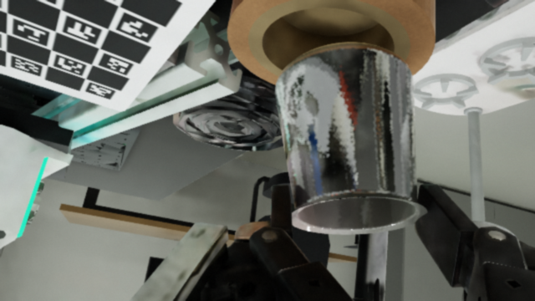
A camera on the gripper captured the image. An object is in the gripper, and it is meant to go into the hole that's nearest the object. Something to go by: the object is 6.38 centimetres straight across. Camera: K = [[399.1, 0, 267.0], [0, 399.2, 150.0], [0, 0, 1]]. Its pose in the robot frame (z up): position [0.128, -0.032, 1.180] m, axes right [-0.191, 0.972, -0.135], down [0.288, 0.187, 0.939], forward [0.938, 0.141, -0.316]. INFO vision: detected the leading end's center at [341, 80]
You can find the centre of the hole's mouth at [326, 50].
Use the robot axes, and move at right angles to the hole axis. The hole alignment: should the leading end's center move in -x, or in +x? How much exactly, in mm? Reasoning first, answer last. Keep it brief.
Move right ≈ -8.4 mm, along [-0.30, 0.96, 0.00]
Move away from the camera ≈ 1.3 mm, along [0.96, 0.30, 0.00]
x: -8.4 × -0.3 + 1.3 × 0.96 = 3.8 mm
=> +x, 3.8 mm
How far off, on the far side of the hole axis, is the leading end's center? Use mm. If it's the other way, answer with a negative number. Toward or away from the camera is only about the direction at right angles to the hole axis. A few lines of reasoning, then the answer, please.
Leading end at [341, 80], hole at [326, 50]
Gap along the axis ≈ 16.8 mm
Pushed straight in, it lands at [343, 50]
Its miss has a component of 1.5 px towards the camera
Scale that way ≈ 1.15 px/mm
Offset = 1.5 / 1.15 = 1.3 mm
=> -1.3
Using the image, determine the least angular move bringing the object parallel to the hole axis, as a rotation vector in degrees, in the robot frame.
[6, 8, 0]
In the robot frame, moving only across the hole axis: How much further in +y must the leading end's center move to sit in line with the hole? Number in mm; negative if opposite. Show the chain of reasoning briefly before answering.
Move right ≈ -8.4 mm, along [-0.30, 0.96, 0.00]
Move away from the camera ≈ 1.3 mm, along [0.96, 0.30, 0.00]
y: -8.4 × 0.96 + 1.3 × 0.3 = -7.7 mm
=> -7.7
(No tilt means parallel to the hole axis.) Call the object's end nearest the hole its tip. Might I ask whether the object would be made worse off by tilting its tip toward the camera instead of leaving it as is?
No
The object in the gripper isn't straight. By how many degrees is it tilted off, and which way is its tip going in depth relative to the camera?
6°, tip away from the camera
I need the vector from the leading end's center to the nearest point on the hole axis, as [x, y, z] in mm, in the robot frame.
[3.8, -7.6, 0.0]
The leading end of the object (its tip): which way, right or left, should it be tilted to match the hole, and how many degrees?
Right, 8°
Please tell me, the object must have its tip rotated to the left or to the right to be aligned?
To the right.
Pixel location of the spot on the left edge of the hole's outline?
[262, 47]
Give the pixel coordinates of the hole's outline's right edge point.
[393, 54]
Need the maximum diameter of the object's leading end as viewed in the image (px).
125 px
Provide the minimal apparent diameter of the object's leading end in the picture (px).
71 px
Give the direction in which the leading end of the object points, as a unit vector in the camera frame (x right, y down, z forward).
[0.01, -0.90, 0.43]
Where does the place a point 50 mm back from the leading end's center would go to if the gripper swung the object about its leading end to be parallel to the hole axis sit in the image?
[332, 180]
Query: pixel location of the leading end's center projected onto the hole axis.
[323, 80]
